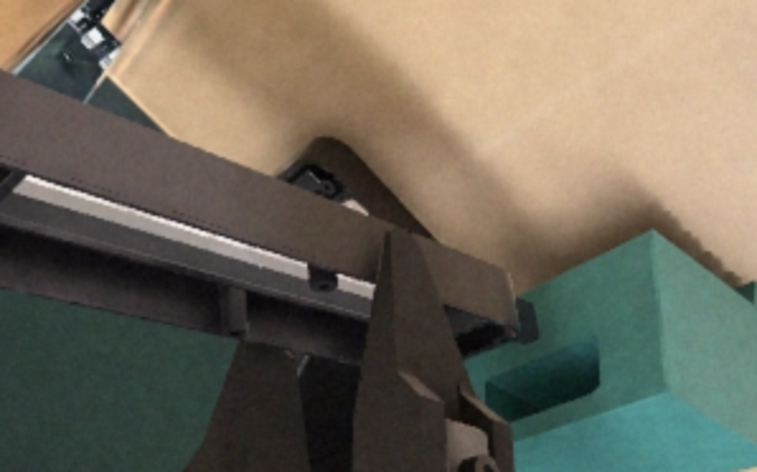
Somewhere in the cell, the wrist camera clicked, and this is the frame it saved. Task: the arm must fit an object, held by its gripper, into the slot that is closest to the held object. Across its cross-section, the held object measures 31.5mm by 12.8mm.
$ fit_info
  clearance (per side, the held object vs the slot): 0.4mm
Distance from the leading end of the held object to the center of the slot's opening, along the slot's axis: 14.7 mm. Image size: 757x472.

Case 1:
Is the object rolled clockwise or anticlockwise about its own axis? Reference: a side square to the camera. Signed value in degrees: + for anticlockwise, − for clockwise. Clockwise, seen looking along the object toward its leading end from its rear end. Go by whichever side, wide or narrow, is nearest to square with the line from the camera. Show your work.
Across its leading end, its midline runs from x=487, y=320 to x=494, y=357
Square to the camera, that would run from x=496, y=320 to x=485, y=358
So it's rolled about 32° anticlockwise
=> +32
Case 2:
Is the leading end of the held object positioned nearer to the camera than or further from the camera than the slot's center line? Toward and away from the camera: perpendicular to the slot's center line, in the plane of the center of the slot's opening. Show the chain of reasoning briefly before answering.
Leading end at x=491, y=339, slot at x=538, y=384
Gap along the axis ≈ 14.7 mm
Pushed straight in, it lands at x=537, y=365
Its miss has a component of 10.9 px further from the camera
Scale that way ≈ 3.09 px/mm
Offset = 10.9 / 3.09 = 3.5 mm
=> further
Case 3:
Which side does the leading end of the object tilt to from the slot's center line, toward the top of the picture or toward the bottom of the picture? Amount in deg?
8 deg up
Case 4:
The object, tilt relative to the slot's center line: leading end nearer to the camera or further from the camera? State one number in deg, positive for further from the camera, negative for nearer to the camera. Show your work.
If it were straight, the object would be seen about 52° from end-on
It's seen about 38° from end-on
Its rear end leans 52 - 38 = 14° nearer to the camera, so its leading end points further from the camera
=> +14
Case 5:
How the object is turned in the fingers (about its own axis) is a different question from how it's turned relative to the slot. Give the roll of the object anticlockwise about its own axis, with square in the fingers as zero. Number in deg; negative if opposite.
+1
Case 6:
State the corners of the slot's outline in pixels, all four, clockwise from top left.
x=485, y=380, x=597, y=333, x=600, y=390, x=484, y=432
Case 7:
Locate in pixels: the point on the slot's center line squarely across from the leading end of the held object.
x=491, y=359
